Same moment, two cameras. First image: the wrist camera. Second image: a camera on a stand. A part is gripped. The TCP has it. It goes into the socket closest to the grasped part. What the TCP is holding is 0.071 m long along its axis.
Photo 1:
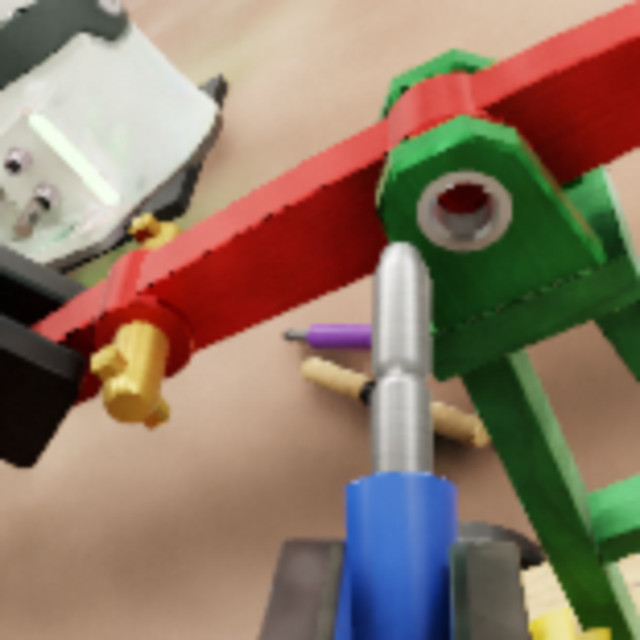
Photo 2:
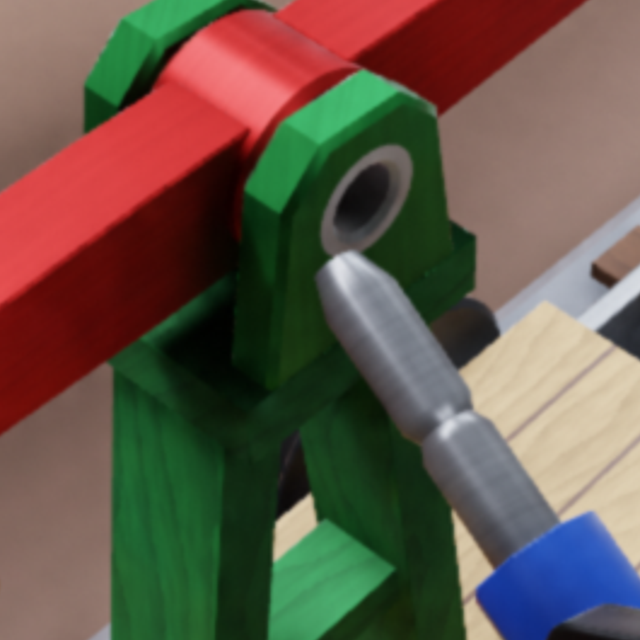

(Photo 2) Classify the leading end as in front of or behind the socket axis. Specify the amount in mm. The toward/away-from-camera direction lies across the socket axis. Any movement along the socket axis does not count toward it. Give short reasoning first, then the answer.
Photo 2: leading end at [336, 265], socket at [366, 201]
Photo 1: leading end at [401, 252], socket at [464, 211]
Let g be the gap along the axis, d the offset away from photo 2's camera, and s the offset downward in photo 2
s ≈ 6.3 mm
In photo 2 it looks 1.0 mm out along the axis: 0.87 g + 0.5 d - 0.01 s = 1.0
In photo 1 it looks -8.3 mm across the axis (right is positive): 0.84 d - 0.55 s = -8.3
Solving: g = 4.5 mm, d = -5.8 mm
Answer: In front, 5.8 mm
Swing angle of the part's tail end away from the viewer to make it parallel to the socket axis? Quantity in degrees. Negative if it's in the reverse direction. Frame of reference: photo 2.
-10
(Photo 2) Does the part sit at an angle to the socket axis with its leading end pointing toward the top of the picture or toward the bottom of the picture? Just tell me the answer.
Up
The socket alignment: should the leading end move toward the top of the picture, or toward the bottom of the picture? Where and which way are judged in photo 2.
Up
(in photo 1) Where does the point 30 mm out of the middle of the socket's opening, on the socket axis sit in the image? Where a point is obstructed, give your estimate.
[481, 364]
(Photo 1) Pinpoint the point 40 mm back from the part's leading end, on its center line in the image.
[401, 564]
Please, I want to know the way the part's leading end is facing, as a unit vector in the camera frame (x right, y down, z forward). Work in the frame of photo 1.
[-0.01, -0.89, 0.46]
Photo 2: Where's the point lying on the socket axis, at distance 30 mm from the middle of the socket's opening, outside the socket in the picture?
[618, 364]
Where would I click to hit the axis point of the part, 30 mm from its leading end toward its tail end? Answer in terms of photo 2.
[524, 540]
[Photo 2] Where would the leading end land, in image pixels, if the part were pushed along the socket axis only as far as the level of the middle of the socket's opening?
[299, 240]
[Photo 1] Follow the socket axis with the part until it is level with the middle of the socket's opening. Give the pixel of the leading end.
[400, 232]
